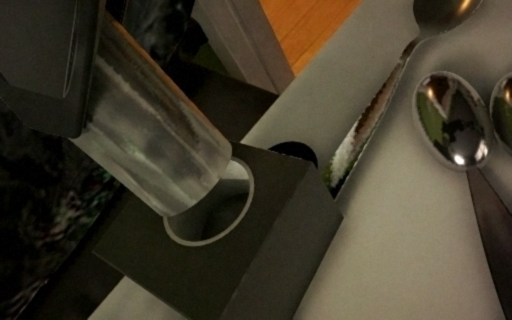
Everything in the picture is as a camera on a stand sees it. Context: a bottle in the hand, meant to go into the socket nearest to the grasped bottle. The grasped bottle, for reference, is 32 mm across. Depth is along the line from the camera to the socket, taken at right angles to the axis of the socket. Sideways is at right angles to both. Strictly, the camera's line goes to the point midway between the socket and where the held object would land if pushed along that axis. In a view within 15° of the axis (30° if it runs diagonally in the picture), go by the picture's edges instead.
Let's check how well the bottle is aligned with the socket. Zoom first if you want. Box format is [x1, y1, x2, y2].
[50, 40, 320, 310]
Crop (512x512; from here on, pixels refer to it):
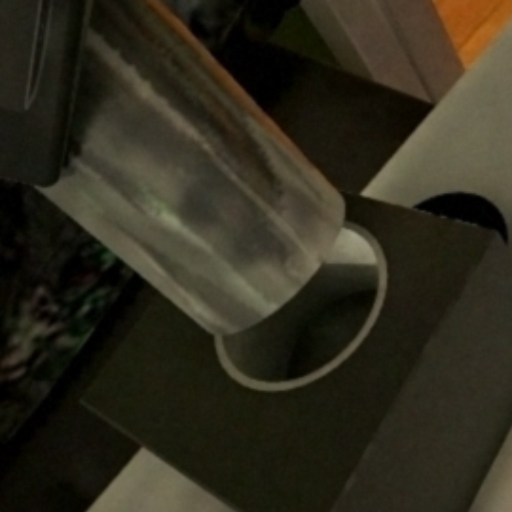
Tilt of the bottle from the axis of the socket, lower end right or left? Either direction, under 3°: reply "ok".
ok
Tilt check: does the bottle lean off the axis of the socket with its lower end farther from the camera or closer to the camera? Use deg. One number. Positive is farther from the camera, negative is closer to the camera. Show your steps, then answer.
If it were straight, the bottle would be seen about 49° from end-on
It's seen about 66° from end-on
Its tail end leans 66 - 49 = 17° farther from the camera, so its lower end points closer to the camera
So: -17
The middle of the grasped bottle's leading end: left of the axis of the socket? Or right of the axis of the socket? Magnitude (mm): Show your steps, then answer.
Lower end at [271, 257], socket at [297, 299]
Gap along the axis ≈ 12.2 mm
Pushed straight in, it lands at [306, 294]
Its miss has a component of 9.6 px right
Scale that way ≈ 5.55 px/mm
Offset = 9.6 / 5.55 = 1.7 mm
So: Right, 1.7 mm
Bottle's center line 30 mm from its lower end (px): [140, 133]
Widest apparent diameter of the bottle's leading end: 190 px
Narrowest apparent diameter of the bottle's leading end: 77 px
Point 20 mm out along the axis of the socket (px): [236, 237]
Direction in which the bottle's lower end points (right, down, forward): [0.59, 0.65, 0.48]
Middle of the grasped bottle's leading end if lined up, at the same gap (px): [262, 263]
